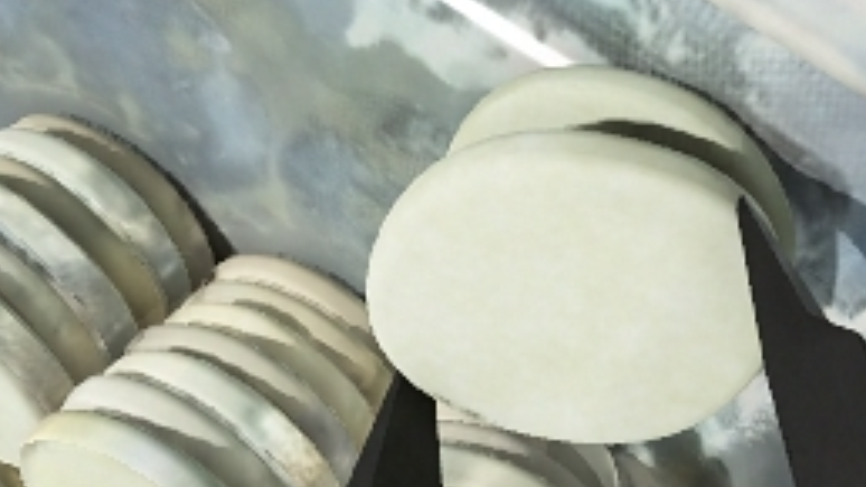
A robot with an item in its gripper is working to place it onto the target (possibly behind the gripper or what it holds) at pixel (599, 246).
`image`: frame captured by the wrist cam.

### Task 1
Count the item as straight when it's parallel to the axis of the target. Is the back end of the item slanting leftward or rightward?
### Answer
It slants rightward.
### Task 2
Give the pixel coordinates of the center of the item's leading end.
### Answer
(575, 287)
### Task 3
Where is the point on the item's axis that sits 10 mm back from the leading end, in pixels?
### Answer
(572, 328)
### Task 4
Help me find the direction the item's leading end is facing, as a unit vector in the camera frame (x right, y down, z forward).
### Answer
[0.06, -0.55, 0.83]
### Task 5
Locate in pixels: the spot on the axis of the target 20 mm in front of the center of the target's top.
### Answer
(565, 314)
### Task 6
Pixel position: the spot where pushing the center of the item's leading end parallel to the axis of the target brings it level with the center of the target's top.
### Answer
(600, 239)
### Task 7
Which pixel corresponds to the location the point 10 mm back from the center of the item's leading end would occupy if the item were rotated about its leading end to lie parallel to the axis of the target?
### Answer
(557, 324)
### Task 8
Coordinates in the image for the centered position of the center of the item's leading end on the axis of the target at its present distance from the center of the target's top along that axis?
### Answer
(575, 295)
